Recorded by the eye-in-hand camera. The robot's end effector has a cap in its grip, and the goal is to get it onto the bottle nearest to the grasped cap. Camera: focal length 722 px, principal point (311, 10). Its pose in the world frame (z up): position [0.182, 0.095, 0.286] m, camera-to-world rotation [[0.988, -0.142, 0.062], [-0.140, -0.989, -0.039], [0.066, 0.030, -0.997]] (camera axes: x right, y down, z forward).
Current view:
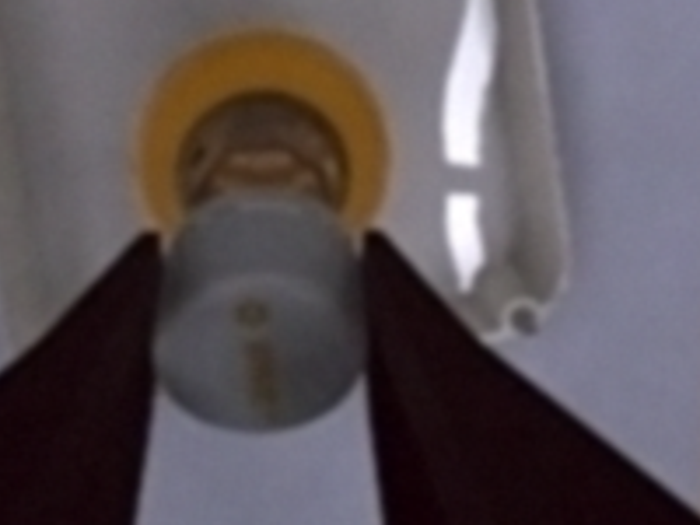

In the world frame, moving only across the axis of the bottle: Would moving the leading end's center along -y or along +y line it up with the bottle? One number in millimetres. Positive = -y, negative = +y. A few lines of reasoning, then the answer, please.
Move right ≈ 0.1 mm, along [0.99, -0.14, 0.00]
Move to the far side ≈ -5.7 mm, along [-0.14, -0.99, 0.00]
y: 0.1 × -0.14 + -5.7 × -0.99 = 5.6 mm
Answer: -5.6
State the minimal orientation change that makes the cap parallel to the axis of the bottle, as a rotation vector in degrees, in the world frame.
[-22, 4, 0]
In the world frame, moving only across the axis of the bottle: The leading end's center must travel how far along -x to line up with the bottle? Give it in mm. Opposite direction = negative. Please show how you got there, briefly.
Move right ≈ 0.1 mm, along [0.99, -0.14, 0.00]
Move to the far side ≈ -5.7 mm, along [-0.14, -0.99, 0.00]
x: 0.1 × 0.99 + -5.7 × -0.14 = 0.9 mm
Answer: -0.9
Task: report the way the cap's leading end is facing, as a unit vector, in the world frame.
[0.07, 0.37, -0.93]
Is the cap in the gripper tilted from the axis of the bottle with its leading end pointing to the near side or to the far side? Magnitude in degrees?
near side, 22°
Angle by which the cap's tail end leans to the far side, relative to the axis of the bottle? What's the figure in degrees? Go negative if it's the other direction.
+22
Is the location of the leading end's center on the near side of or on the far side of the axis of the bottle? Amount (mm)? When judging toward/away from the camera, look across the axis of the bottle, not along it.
far side, 5.7 mm
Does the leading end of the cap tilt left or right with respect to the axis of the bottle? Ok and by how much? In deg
right, 1°
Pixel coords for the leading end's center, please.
(262, 264)
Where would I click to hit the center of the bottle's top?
(263, 212)
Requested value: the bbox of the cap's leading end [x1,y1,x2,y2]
[165, 186, 358, 334]
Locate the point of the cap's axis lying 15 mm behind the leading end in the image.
(261, 340)
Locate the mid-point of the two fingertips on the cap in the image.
(262, 261)
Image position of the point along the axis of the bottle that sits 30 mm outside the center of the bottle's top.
(262, 282)
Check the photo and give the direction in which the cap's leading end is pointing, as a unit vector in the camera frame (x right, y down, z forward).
[-0.05, -0.41, 0.91]
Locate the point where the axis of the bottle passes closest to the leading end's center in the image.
(263, 229)
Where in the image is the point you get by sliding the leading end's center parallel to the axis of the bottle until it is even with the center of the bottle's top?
(262, 244)
